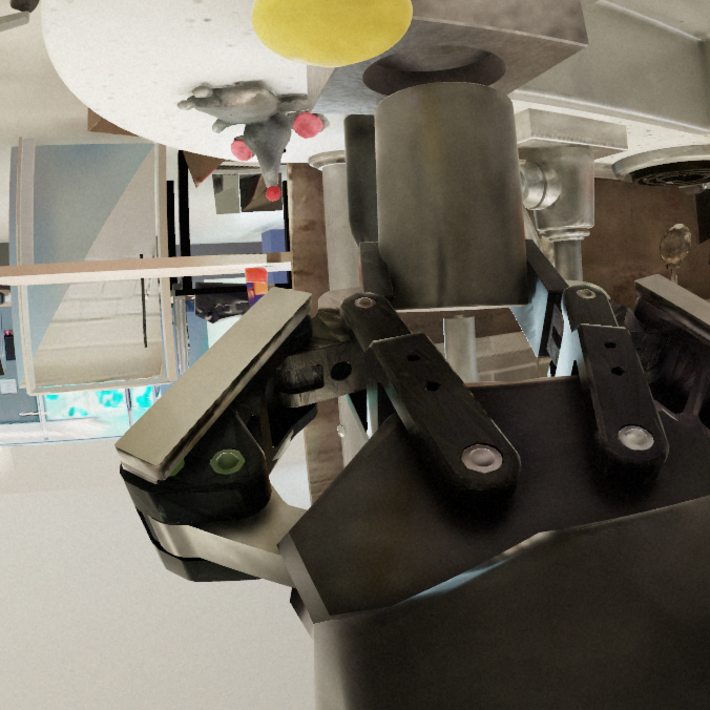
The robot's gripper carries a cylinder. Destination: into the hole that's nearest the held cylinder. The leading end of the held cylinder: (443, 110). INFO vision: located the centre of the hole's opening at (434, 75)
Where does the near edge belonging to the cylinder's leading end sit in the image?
(441, 80)
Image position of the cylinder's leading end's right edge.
(512, 106)
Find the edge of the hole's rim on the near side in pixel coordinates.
(431, 46)
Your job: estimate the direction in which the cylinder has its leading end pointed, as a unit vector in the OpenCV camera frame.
[-0.04, -0.99, 0.10]
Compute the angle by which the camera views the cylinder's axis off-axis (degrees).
68°
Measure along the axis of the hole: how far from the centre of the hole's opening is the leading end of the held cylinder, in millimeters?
12.1 mm
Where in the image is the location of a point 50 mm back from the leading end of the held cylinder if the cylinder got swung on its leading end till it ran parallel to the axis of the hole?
(456, 270)
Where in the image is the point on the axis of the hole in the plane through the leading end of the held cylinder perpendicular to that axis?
(437, 110)
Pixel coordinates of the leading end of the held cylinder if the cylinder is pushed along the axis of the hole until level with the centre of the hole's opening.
(440, 74)
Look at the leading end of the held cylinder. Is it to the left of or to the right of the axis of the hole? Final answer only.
right
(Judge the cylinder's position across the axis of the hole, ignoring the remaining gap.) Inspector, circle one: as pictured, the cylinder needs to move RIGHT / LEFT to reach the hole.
Left
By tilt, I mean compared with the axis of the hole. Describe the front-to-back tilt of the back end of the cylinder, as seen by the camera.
Leaning toward the camera
